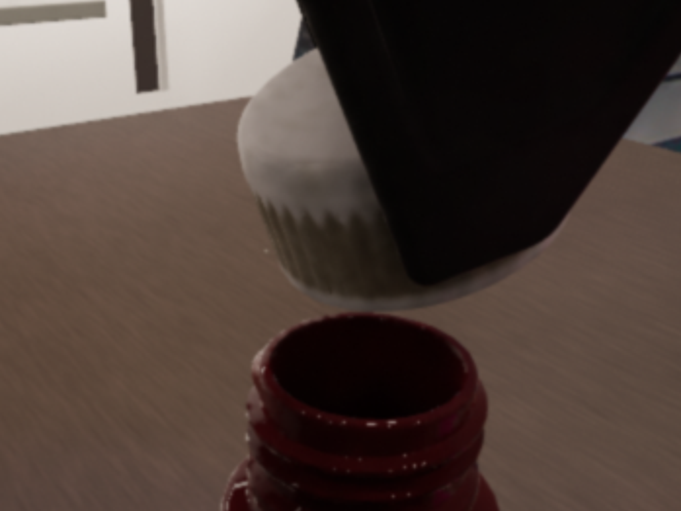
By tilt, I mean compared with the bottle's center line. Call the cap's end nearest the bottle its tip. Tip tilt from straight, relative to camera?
14° away from the camera.
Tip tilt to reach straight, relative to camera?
14° toward the camera.
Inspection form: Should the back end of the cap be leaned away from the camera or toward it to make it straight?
The back end should be leaned 14° away from the camera.
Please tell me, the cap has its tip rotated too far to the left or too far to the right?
Too far to the right.
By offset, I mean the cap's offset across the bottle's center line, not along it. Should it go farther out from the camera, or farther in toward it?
Farther in toward the camera, 1.1 mm.
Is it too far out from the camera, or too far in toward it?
Too far out from the camera, 1.1 mm.
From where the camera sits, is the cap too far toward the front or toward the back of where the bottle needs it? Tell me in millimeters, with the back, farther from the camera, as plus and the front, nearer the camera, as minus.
+1.1 mm
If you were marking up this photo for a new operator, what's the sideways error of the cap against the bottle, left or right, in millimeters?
Right, 4.3 mm
